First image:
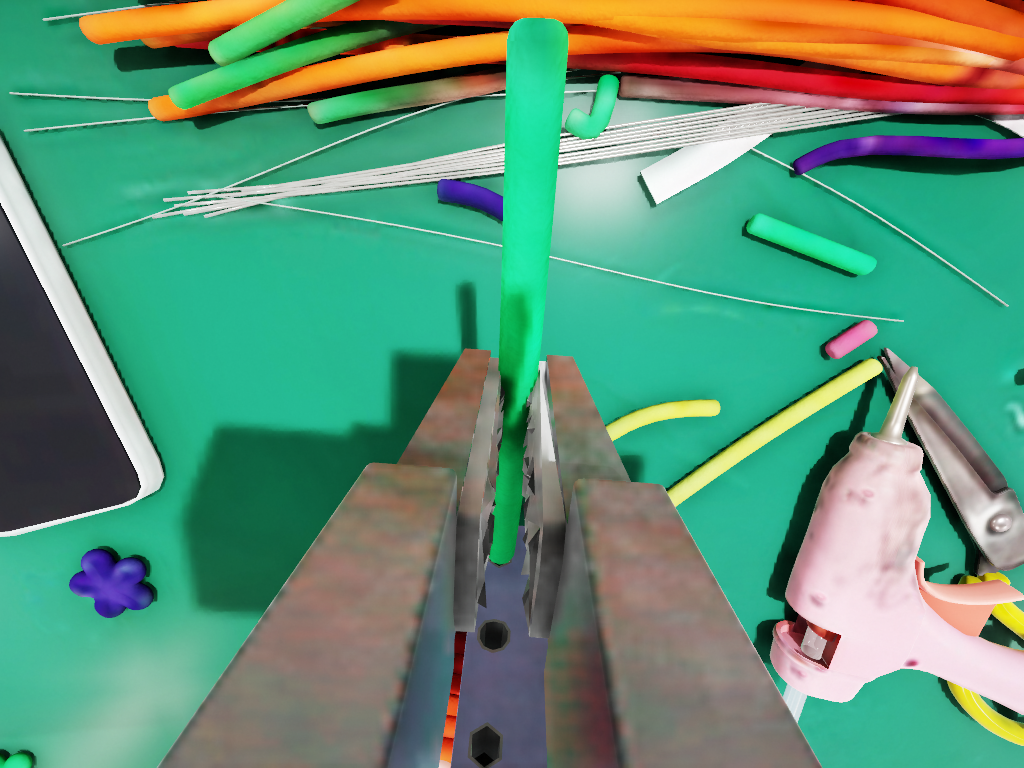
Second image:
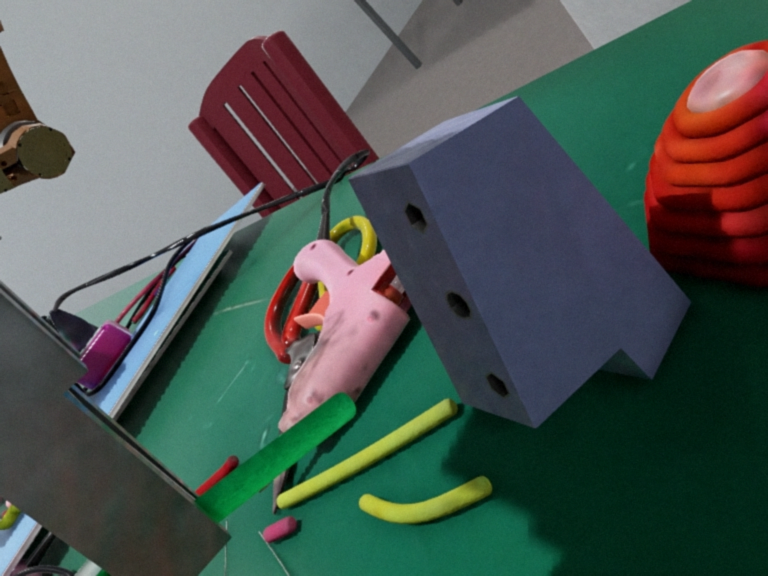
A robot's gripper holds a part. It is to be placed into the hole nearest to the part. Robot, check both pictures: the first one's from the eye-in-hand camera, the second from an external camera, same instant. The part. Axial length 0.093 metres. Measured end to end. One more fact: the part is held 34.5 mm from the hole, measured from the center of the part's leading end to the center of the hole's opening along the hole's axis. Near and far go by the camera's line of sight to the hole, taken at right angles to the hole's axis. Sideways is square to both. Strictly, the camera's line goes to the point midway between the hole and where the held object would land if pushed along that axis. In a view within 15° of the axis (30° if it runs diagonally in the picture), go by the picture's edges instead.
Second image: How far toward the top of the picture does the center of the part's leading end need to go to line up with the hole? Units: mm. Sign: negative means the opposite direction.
2.0

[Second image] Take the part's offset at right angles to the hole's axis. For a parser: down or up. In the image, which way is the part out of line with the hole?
down
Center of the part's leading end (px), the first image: (500, 554)
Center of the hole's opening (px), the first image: (493, 634)
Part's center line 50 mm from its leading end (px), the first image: (513, 373)
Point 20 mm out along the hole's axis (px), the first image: (497, 596)
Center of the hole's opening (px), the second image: (458, 305)
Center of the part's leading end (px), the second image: (350, 400)
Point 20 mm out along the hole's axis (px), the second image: (395, 353)
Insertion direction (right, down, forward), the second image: [0.75, -0.53, 0.40]
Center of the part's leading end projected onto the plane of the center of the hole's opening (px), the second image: (462, 313)
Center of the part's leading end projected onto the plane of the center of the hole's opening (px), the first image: (493, 626)

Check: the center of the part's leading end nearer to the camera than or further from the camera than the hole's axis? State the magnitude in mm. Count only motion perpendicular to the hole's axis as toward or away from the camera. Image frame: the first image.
Further, 2.2 mm
